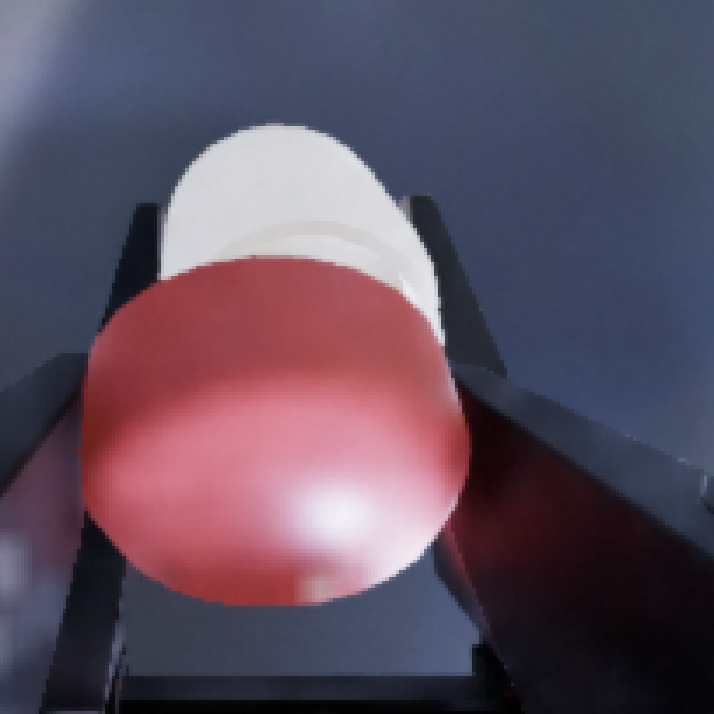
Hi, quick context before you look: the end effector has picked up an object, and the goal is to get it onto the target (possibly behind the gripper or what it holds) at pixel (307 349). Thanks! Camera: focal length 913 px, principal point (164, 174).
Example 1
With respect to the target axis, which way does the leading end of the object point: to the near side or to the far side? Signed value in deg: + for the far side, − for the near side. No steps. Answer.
-25
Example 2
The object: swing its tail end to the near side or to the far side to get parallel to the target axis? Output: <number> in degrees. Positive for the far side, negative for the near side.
-25
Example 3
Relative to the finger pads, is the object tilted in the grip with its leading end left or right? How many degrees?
1° left
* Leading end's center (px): (262, 390)
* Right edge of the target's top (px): (443, 325)
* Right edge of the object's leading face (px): (445, 366)
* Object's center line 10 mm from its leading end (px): (269, 462)
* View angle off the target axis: 22°
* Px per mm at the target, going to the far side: 7.4
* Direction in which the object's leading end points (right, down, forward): [0.01, -0.59, 0.80]
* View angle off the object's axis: 50°
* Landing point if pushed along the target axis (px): (258, 357)
